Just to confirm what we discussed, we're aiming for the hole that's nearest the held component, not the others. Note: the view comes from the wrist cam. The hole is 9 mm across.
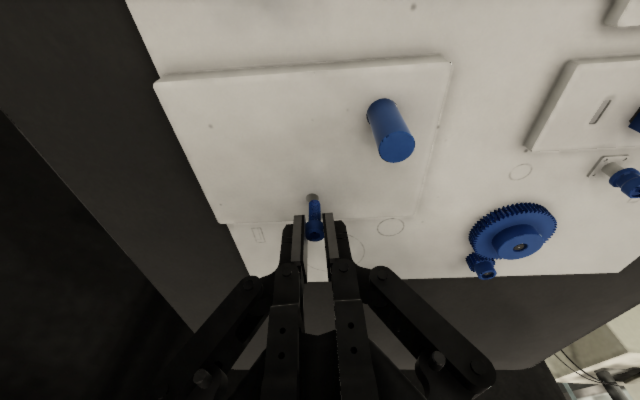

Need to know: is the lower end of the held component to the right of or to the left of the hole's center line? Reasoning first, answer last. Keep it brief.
Leading end at [314, 203], hole at [312, 198]
Gap along the axis ≈ 3.4 mm
Pushed straight in, it lands at [314, 200]
Its miss has a component of 2.5 px to the right
Scale that way ≈ 1.41 px/mm
Offset = 2.5 / 1.41 = 1.8 mm
Final answer: right
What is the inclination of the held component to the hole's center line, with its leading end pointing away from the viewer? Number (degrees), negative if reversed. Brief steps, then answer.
If it were straight, the held component would be seen about 43° from end-on
It's seen about 45° from end-on
Its back end leans 45 - 43 = 2° away from the viewer, so its leading end points toward the viewer
Final answer: -2
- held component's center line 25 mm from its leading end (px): [314, 231]
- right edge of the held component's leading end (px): [320, 204]
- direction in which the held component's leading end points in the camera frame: [-0.02, -0.70, 0.72]
